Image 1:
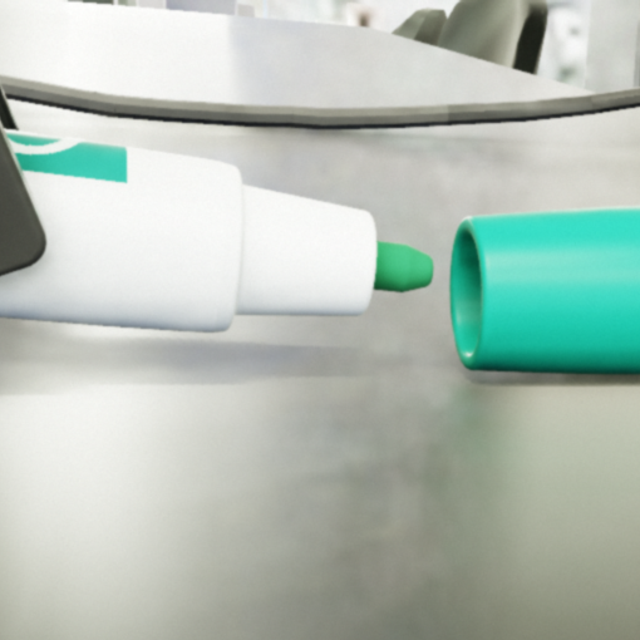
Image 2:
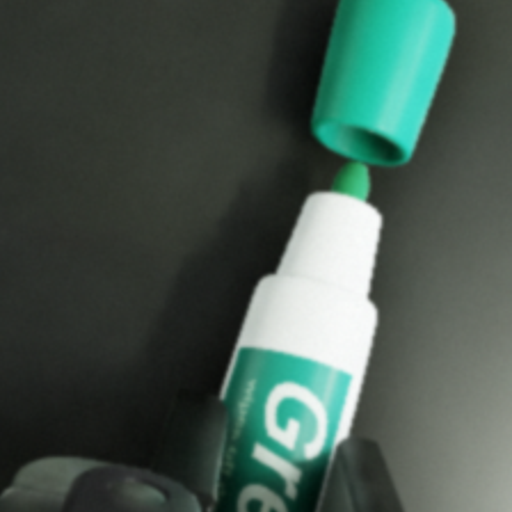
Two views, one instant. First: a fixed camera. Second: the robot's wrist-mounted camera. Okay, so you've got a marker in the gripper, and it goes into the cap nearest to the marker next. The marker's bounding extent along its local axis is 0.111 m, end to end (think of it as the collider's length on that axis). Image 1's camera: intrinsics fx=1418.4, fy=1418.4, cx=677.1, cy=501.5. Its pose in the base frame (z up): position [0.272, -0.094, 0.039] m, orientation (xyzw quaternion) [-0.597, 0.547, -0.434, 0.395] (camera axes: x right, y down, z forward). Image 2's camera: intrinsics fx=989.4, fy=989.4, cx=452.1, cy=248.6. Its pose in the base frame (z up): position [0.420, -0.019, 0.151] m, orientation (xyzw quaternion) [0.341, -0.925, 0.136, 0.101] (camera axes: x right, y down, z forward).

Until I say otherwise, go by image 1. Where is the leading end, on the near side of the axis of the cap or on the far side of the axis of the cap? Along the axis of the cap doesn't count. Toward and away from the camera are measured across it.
near side
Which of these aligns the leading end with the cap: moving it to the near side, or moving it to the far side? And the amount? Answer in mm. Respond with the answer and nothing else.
0.6 mm to the far side
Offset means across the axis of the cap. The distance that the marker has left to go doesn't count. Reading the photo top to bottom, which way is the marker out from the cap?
Toward the top
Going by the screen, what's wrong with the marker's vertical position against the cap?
It's high
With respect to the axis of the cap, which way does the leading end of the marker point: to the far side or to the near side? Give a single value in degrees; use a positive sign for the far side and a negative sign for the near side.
1
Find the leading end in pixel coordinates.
(431, 271)
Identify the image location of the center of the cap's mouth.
(466, 293)
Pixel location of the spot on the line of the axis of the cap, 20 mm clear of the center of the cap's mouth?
(279, 290)
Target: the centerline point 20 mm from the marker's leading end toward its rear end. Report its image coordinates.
(240, 250)
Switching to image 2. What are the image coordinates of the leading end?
(357, 164)
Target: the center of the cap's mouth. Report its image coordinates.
(360, 144)
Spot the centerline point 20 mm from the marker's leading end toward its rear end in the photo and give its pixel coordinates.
(320, 291)
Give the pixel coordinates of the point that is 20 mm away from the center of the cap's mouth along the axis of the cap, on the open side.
(322, 268)
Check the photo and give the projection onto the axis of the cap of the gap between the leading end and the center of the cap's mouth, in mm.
4.1
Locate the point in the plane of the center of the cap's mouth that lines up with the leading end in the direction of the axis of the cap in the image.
(364, 140)
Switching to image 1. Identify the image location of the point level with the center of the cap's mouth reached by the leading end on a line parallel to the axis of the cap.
(467, 272)
